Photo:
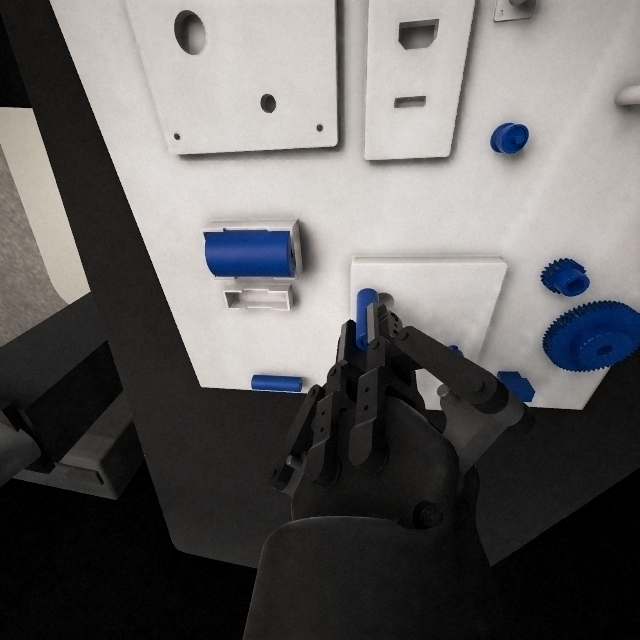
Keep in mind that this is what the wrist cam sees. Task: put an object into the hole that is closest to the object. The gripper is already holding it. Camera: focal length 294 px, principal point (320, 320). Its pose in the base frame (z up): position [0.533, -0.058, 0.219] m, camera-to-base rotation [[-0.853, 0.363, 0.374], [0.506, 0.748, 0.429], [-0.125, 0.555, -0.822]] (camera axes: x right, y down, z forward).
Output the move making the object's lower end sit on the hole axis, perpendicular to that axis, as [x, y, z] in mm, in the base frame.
[-7.7, 11.2, 0.0]
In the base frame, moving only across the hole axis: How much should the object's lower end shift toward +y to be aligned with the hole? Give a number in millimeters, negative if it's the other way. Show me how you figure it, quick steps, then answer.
Move to the right ≈ 11.3 mm, along [-0.93, 0.37, 0.00]
Move away from the viewer ≈ 7.5 mm, along [0.37, 0.93, 0.00]
y: 11.3 × 0.37 + 7.5 × 0.93 = 11.2 mm
Final answer: 11.2
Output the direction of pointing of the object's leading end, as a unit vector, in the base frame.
[-0.04, -0.11, -0.99]
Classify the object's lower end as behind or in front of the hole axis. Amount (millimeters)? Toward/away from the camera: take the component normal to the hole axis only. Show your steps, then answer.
Leading end at (367, 296), hole at (383, 302)
Gap along the axis ≈ 2.8 mm
Pushed straight in, it lands at (367, 295)
Its miss has a component of 8.6 px toward the viewer
Scale that way ≈ 1.14 px/mm
Offset = 8.6 / 1.14 = 7.5 mm
Final answer: 7.5 mm in front
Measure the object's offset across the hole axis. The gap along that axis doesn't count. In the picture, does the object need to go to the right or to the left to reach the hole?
It needs to go to the right.
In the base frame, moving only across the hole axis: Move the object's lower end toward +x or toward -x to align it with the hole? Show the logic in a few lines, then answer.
Move to the right ≈ 11.3 mm, along [-0.93, 0.37, 0.00]
Move away from the viewer ≈ 7.5 mm, along [0.37, 0.93, 0.00]
x: 11.3 × -0.93 + 7.5 × 0.37 = -7.7 mm
Final answer: -x
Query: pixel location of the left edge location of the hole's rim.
(371, 303)
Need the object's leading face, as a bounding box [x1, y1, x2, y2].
[356, 287, 378, 305]
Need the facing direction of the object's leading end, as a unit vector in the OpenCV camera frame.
[0.10, -0.65, 0.75]
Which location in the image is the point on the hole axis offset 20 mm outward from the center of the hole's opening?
(384, 316)
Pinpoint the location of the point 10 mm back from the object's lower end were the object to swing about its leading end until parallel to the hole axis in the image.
(367, 303)
